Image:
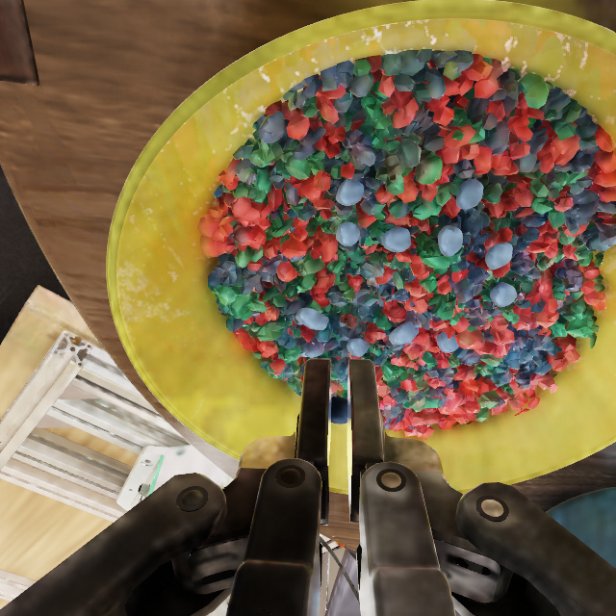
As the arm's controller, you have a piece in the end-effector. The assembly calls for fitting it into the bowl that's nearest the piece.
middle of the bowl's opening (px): [407, 339]
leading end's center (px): [338, 403]
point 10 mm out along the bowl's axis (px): [410, 363]
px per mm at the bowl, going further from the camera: 2.5
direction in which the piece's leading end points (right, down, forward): [0.06, -0.66, 0.75]
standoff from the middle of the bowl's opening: 17.3 mm
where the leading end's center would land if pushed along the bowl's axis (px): [340, 359]
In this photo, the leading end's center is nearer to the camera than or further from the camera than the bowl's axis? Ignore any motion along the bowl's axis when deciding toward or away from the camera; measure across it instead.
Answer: further
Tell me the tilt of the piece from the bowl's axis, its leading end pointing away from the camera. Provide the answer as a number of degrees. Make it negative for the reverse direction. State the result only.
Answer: -1
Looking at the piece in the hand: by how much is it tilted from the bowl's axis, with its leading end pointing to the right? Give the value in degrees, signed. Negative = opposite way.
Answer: 0
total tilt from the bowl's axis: 1°
